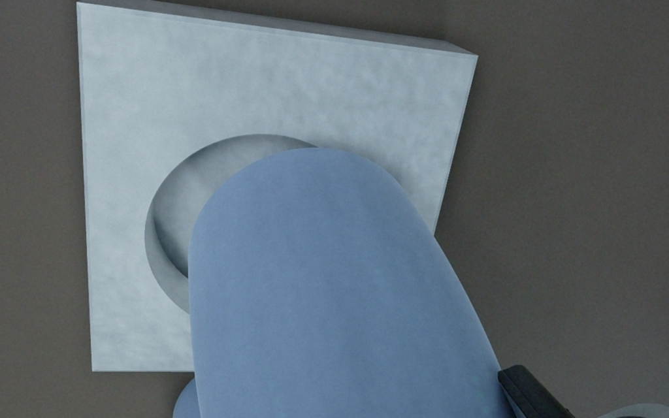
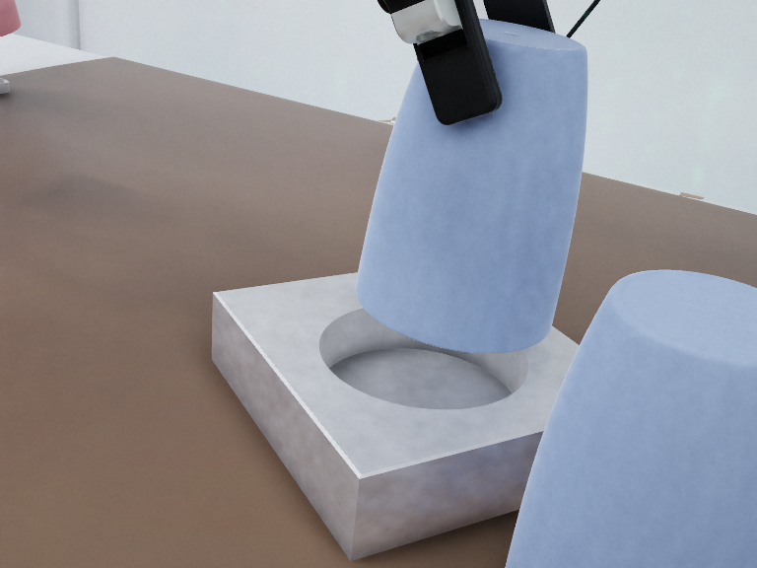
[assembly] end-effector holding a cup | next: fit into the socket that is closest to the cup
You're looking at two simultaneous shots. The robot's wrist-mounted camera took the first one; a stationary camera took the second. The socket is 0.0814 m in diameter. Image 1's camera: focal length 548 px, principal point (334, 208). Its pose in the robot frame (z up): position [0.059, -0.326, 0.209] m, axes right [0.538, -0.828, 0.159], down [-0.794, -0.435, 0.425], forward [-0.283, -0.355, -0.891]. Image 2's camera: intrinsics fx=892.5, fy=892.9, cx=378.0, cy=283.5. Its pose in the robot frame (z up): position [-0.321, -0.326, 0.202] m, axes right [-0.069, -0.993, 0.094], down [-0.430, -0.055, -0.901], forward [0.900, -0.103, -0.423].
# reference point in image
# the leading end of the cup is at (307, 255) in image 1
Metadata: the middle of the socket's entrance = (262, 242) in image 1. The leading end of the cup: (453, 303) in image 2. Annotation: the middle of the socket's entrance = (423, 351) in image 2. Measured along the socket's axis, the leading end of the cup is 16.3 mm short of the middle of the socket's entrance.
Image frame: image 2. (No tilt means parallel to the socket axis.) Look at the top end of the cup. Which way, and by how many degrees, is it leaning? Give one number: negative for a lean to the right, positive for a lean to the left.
-4°

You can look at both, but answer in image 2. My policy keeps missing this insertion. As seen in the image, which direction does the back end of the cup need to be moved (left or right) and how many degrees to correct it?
Left, 4 degrees

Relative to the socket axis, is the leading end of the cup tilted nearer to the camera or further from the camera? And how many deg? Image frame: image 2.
nearer, 1°

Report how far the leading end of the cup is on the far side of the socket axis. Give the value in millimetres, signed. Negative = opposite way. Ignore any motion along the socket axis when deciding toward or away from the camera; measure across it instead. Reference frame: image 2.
+12.0
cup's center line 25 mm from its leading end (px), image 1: (321, 299)
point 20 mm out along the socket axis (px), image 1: (264, 271)
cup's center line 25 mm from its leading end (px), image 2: (465, 245)
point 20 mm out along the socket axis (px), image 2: (429, 305)
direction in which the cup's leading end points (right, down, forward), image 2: [-0.16, 0.89, 0.42]
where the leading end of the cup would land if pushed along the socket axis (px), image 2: (447, 339)
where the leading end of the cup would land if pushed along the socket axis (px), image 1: (302, 232)
